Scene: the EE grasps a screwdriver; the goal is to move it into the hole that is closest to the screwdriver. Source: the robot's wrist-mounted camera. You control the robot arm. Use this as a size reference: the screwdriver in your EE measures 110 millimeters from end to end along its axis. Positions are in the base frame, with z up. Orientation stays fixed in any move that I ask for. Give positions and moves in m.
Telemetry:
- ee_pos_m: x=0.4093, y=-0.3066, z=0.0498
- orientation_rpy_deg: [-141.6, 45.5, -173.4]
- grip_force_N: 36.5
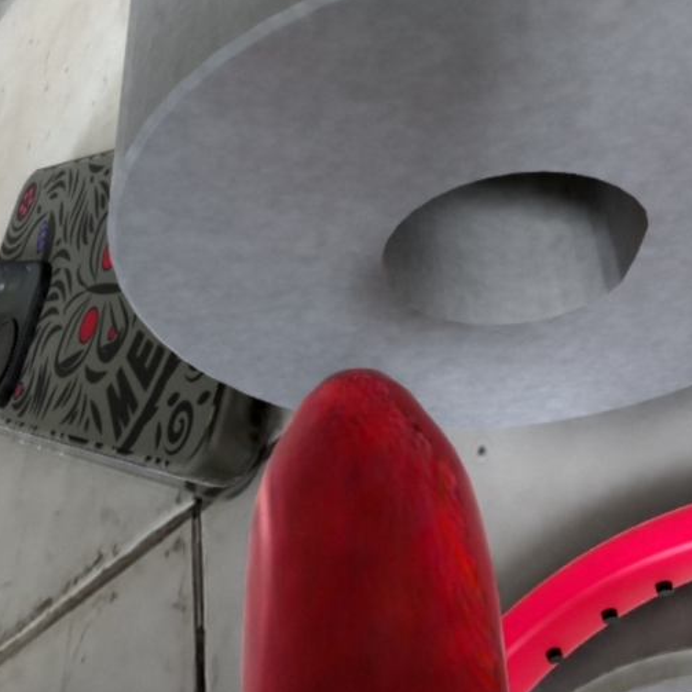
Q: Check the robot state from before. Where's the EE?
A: x=0.4093, y=-0.3066, z=0.0498

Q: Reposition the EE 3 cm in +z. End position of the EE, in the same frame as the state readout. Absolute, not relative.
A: x=0.4093, y=-0.3066, z=0.0798
